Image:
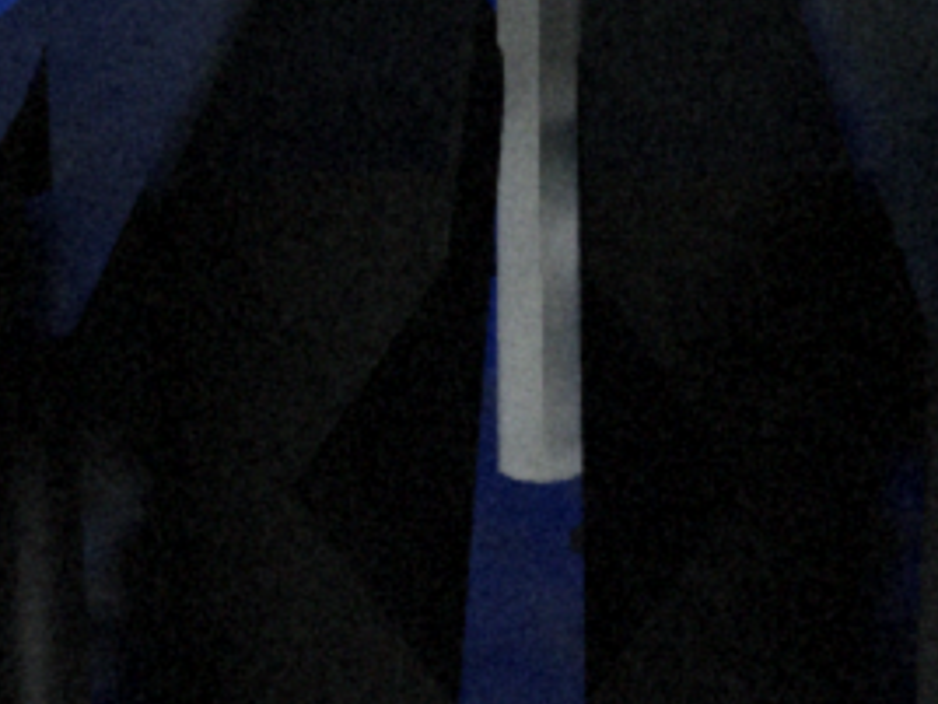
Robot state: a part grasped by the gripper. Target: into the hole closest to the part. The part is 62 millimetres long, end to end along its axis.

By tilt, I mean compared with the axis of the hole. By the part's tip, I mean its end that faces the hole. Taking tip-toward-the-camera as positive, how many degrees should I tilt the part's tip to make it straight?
-3.5 degrees
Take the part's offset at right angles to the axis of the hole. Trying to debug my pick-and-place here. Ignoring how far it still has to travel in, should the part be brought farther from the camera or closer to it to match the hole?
Farther
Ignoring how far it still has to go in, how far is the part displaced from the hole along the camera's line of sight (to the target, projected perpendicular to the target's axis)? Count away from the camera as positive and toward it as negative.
-4.5 mm
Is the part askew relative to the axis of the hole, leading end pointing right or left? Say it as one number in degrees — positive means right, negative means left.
-1.5
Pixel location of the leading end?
(542, 465)
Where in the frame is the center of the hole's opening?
(630, 537)
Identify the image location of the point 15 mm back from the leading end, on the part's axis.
(540, 195)
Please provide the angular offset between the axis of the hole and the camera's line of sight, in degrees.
64.9°
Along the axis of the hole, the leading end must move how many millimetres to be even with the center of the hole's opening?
6.4 mm
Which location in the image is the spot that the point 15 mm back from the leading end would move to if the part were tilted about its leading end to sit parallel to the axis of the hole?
(533, 200)
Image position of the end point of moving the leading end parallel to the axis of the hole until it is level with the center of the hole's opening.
(546, 577)
